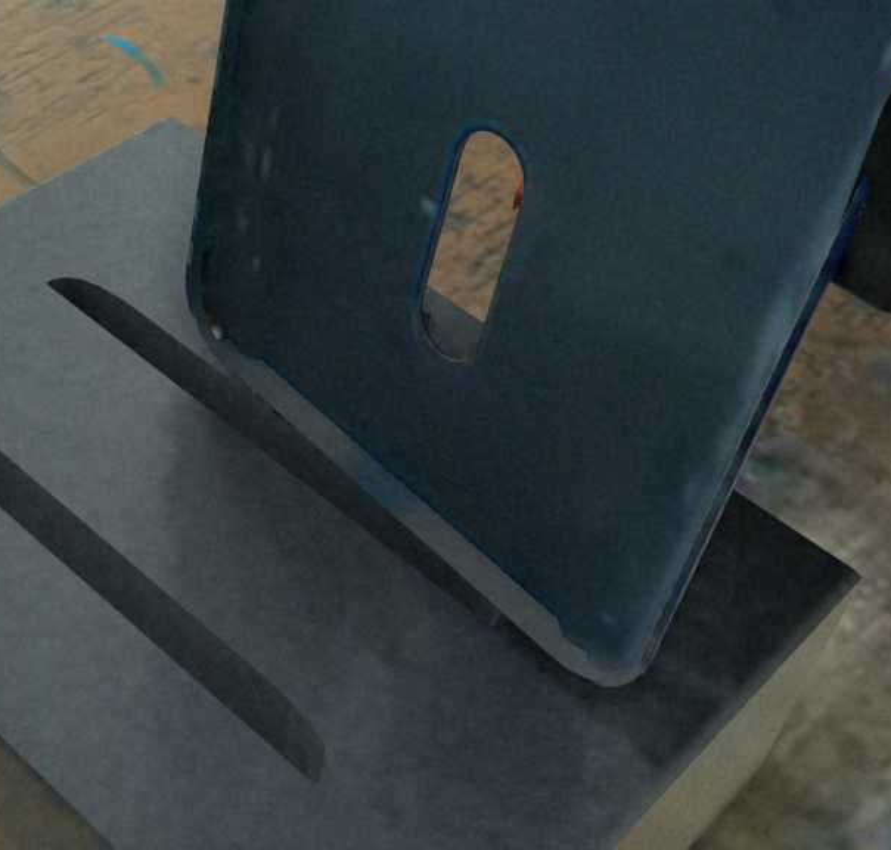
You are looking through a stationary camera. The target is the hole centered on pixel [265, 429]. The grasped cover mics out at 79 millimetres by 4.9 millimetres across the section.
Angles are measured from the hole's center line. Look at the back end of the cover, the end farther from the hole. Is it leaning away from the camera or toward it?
Away

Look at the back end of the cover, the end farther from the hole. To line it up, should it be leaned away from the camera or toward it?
Toward it

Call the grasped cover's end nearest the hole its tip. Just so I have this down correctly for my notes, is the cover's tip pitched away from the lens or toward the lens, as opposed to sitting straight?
Toward

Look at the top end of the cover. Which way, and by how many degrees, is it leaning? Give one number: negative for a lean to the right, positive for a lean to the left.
-5°

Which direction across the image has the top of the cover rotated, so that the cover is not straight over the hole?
Right

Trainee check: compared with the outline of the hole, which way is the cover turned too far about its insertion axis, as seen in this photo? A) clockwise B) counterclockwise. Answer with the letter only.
A

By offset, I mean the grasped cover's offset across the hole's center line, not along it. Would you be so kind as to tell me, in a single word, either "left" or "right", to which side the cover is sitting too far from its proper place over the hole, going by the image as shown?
right

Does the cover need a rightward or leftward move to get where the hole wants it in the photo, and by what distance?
Leftward, 16.3 mm

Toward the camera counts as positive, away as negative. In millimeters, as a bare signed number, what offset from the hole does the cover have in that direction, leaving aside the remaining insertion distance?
11.7

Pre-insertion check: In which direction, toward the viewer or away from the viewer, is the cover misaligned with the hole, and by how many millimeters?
Toward the viewer, 11.7 mm

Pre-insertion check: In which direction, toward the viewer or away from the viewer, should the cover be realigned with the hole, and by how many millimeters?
Away from the viewer, 11.7 mm
